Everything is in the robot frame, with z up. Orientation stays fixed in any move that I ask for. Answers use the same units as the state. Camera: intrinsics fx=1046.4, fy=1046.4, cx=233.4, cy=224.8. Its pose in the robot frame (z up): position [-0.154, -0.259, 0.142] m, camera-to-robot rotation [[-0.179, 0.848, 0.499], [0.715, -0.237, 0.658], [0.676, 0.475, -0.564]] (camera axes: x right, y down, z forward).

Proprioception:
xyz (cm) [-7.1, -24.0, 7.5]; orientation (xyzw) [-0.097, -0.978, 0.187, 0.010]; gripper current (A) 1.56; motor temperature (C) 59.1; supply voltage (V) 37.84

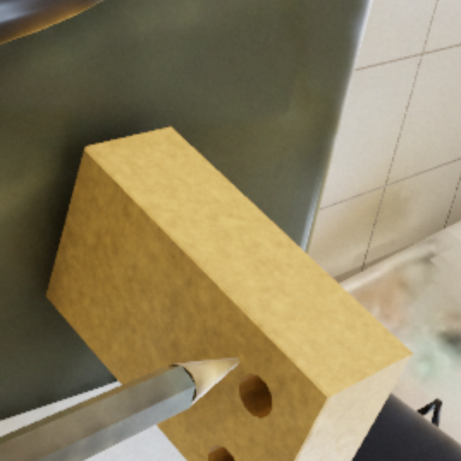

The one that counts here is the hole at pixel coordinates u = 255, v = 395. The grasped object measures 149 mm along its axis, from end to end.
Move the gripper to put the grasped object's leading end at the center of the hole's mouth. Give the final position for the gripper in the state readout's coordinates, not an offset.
[-6.0, -23.3, 7.5]
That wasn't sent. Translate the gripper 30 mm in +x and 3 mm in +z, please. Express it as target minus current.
[3.0, 0.0, 0.3]
